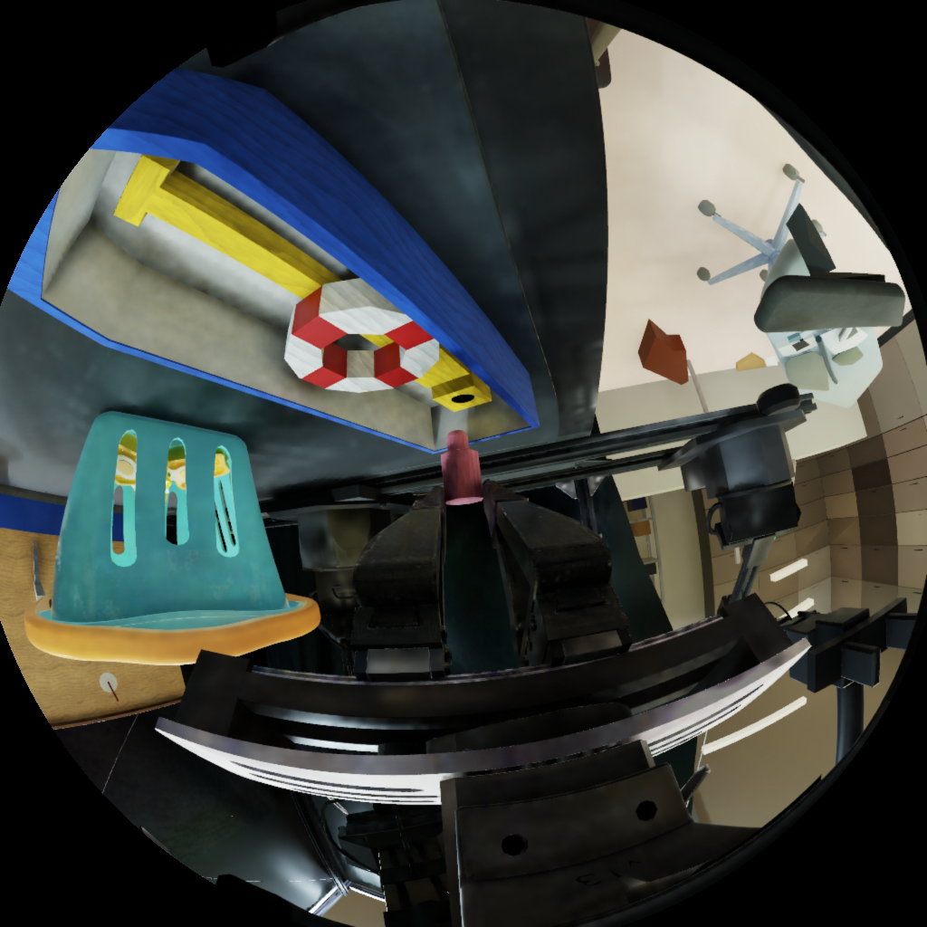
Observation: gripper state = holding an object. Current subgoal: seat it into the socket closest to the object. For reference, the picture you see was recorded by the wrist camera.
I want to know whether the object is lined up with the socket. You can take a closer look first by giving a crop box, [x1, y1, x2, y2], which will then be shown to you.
[370, 350, 530, 510]
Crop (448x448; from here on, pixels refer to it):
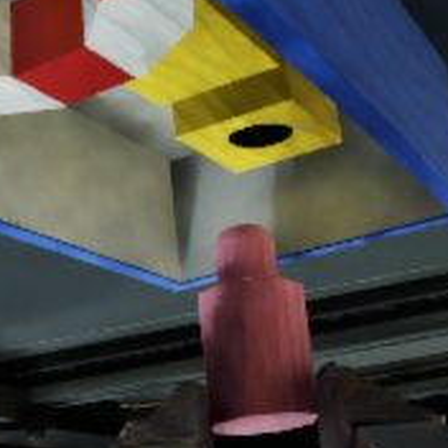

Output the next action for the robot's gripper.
Tilt the object's rear end 3° farther from the camera, pivoting on its leading end. Shift the object 5.2 mm right and 0.7 mm closer to the camera. Then slide it straight in.

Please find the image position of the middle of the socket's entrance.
[261, 140]

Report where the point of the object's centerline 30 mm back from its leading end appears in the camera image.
[262, 406]

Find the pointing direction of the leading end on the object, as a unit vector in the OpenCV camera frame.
[-0.11, -0.96, 0.27]

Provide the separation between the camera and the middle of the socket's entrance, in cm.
16.5 cm

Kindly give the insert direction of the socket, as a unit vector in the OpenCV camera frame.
[-0.12, -0.97, 0.22]

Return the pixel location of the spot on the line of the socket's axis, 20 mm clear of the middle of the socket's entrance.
[276, 249]

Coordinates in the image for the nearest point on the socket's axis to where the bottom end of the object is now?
[273, 226]

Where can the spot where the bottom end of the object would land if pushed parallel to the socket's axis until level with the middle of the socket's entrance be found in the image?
[231, 145]
